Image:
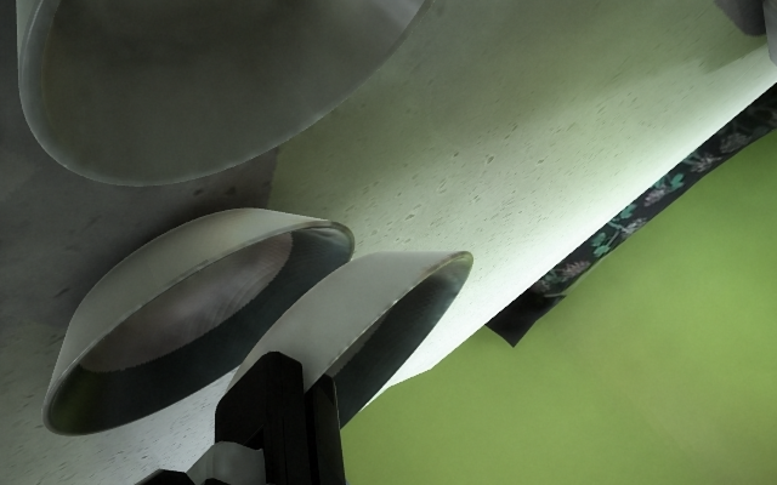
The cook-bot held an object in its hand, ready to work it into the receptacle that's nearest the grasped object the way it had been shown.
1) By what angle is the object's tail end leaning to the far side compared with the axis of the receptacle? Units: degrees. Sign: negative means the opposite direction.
0
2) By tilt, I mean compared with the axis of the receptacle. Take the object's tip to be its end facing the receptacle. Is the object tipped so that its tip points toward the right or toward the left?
Its tip points toward the left.
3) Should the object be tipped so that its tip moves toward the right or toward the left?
Its tip should move toward the right.
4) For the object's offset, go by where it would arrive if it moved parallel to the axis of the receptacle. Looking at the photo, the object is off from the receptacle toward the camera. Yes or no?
Yes
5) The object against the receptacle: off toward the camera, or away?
toward the camera
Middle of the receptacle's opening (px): (213, 332)
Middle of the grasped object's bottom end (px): (300, 331)
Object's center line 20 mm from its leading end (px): (355, 385)
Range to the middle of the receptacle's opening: 22.0 cm
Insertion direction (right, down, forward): [-0.58, -0.77, 0.27]
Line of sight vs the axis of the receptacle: 73°
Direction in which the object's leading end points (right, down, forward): [-0.72, -0.65, 0.23]
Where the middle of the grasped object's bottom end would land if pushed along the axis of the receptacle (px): (272, 290)
